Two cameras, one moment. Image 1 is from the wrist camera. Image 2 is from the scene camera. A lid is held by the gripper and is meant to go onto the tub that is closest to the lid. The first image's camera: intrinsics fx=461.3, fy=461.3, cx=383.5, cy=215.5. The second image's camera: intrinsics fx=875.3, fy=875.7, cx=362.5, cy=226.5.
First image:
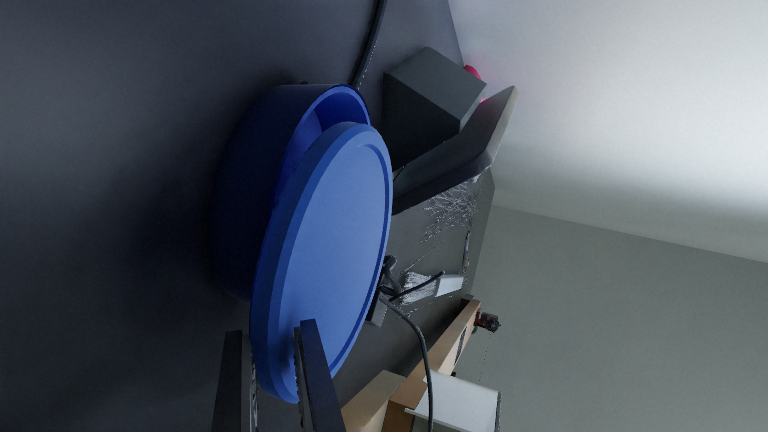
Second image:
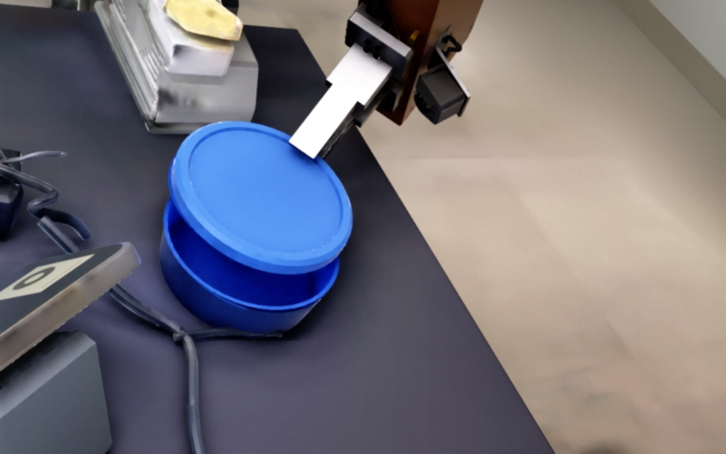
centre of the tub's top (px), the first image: (330, 205)
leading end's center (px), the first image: (326, 257)
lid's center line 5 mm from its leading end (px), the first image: (338, 260)
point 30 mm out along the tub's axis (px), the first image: (403, 222)
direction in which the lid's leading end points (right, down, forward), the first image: [-0.93, -0.22, 0.28]
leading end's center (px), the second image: (262, 198)
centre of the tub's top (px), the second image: (254, 236)
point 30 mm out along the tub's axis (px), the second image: (274, 194)
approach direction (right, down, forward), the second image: [-0.39, 0.67, 0.63]
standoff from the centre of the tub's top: 7.1 mm
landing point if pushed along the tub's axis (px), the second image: (257, 208)
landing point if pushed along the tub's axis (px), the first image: (309, 252)
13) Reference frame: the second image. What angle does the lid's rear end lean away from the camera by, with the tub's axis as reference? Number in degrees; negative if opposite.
0.3
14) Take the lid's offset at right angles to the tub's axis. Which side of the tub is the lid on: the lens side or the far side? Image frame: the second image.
the far side
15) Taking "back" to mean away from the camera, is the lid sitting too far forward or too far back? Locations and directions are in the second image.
too far back
